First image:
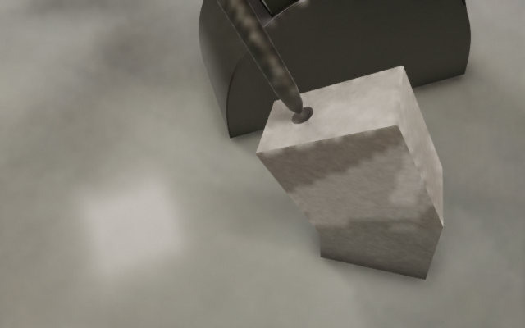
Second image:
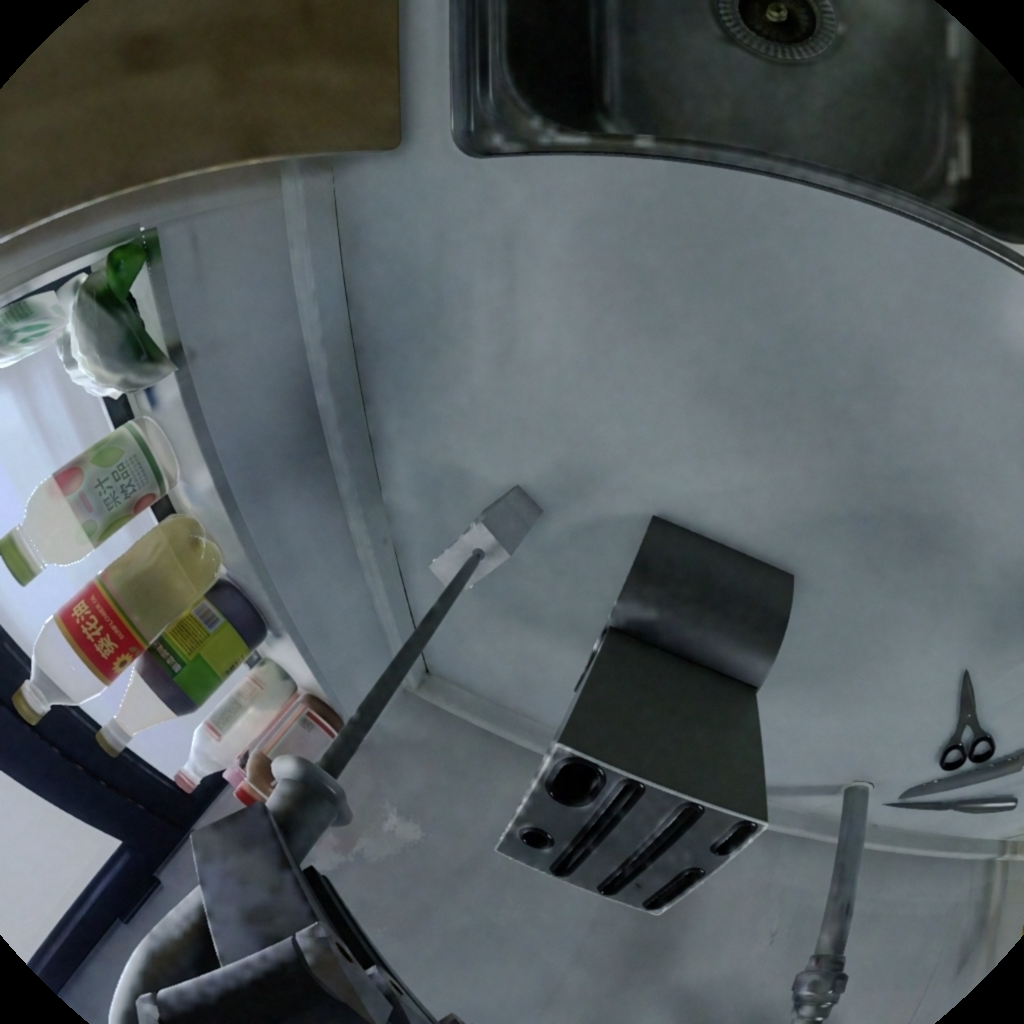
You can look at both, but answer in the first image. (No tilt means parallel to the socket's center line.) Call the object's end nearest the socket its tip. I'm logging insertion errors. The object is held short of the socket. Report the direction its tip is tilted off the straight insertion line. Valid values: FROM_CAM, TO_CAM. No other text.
TO_CAM
